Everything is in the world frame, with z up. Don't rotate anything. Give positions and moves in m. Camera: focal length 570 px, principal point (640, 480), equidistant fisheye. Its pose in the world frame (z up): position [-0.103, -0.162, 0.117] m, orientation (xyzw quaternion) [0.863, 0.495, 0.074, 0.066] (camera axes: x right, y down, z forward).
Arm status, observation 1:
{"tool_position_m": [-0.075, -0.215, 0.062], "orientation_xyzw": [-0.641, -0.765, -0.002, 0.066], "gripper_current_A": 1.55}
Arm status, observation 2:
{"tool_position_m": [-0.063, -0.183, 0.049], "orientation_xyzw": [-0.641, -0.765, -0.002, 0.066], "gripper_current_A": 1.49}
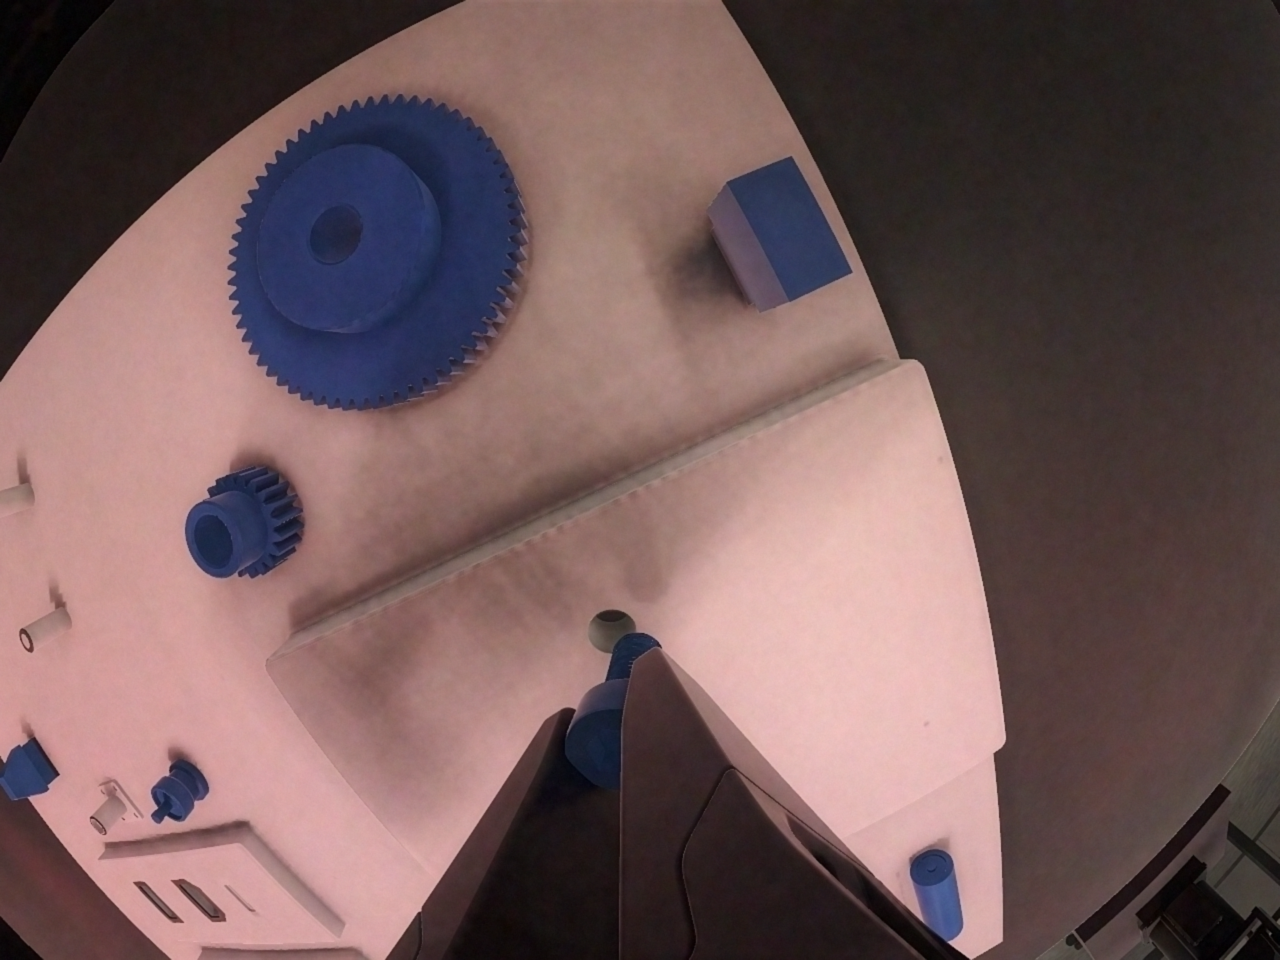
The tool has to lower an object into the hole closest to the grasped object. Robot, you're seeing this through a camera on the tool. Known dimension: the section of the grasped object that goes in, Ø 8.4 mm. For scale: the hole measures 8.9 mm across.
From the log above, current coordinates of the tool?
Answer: [-0.063, -0.183, 0.049]
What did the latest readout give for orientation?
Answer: [-0.641, -0.765, -0.002, 0.066]
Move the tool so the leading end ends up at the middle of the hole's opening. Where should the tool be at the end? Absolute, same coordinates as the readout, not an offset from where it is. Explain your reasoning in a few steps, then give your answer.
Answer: Now at [-0.063, -0.183, 0.049]
Move by [-0.001, -0.004, -0.012]
x: -0.063 - 0.001 = -0.064
y: -0.183 - 0.004 = -0.187
z: 0.049 - 0.012 = 0.037
Final answer: [-0.064, -0.187, 0.037]
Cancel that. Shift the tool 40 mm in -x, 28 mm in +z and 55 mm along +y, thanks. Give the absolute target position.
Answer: [-0.103, -0.128, 0.077]
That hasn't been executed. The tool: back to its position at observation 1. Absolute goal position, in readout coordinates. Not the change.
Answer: [-0.075, -0.215, 0.062]
